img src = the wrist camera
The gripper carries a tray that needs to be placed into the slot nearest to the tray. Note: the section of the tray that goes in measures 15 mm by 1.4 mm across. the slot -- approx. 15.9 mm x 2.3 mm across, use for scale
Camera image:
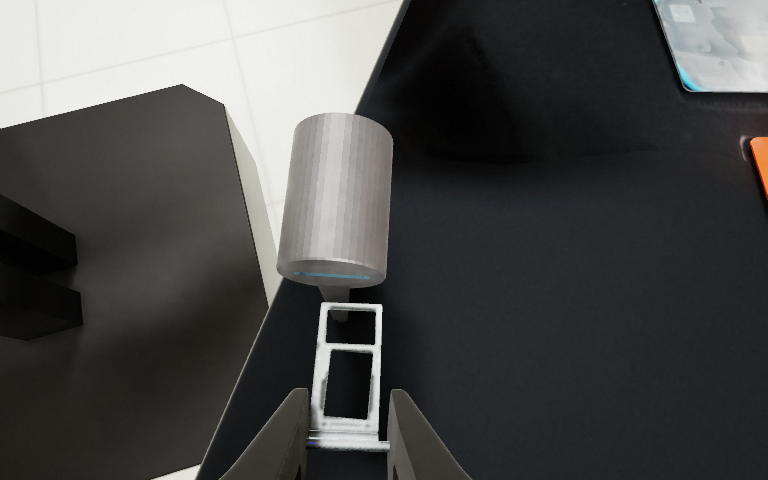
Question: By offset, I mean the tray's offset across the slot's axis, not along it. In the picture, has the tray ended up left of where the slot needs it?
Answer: No
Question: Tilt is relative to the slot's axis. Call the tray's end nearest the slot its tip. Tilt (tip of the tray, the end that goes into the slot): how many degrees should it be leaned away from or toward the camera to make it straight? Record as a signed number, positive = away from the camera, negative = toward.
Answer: -8°
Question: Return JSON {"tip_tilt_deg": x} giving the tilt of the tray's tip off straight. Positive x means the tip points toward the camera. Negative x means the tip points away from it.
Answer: {"tip_tilt_deg": -8}
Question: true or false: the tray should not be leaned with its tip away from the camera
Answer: true
